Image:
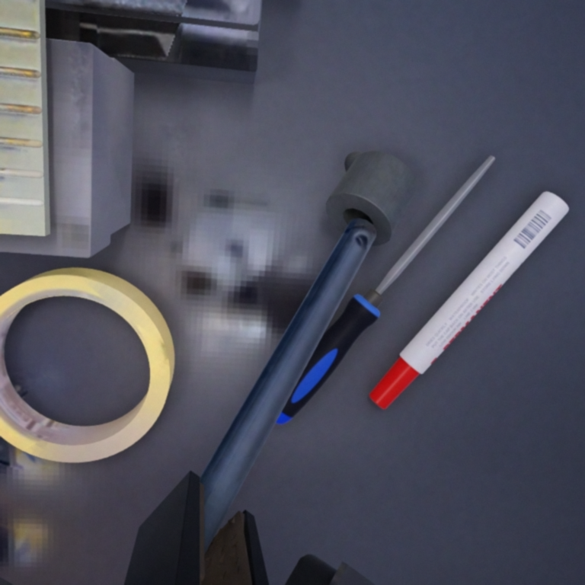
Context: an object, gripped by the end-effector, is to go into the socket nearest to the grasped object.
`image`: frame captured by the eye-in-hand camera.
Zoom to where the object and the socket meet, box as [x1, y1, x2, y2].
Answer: [290, 190, 420, 320]
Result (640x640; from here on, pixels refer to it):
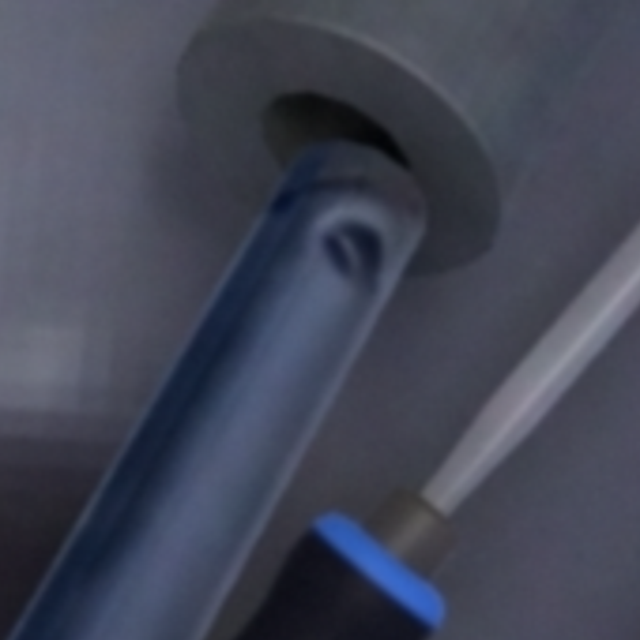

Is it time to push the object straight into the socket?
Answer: Not yet. Tilt the object's rear end 7° further from the camera, pivoting on its leading end. Shift the object 4.0 mm to the left and 2.7 mm nearer to the camera. Then push it straight in.

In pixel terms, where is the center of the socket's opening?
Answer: [335, 152]

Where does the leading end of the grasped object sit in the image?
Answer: [357, 196]

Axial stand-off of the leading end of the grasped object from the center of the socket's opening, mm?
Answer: 1.1 mm

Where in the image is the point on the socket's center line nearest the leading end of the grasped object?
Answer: [330, 160]

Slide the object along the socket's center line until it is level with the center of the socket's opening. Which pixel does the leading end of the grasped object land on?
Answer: [362, 188]
